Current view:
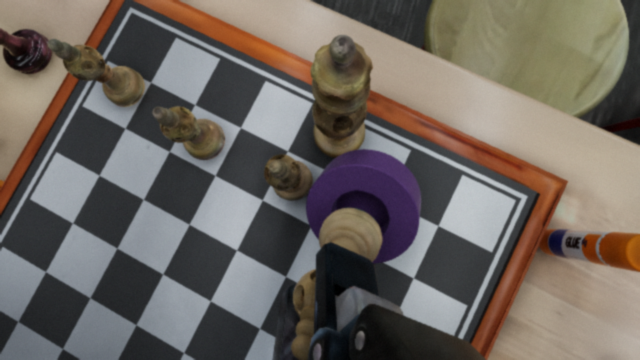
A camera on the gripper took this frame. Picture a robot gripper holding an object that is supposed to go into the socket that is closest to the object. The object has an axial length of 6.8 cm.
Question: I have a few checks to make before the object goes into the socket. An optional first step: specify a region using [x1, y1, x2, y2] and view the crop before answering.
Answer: [240, 100, 500, 360]
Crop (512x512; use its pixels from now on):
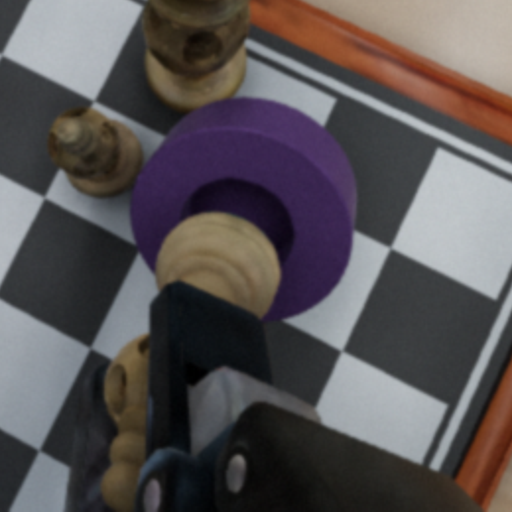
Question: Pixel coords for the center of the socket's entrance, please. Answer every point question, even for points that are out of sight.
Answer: x=235, y=231
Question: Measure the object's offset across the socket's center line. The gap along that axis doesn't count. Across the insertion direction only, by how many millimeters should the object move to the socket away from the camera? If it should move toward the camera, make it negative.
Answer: +3.2 mm
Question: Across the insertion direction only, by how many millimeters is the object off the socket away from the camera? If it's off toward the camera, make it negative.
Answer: -3.2 mm
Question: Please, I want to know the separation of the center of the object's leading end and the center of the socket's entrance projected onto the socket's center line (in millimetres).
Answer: 19.8 mm
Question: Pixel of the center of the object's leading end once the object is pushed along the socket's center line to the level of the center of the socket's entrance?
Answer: x=237, y=221
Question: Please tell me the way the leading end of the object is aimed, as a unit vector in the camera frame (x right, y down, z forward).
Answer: [0.31, -0.42, 0.85]
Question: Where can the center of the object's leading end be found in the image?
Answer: x=220, y=262
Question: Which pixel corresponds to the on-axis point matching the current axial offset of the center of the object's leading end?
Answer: x=219, y=273
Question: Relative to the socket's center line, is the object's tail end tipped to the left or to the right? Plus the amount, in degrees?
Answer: left, 1°
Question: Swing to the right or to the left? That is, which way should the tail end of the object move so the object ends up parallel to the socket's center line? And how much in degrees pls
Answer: right, 1°
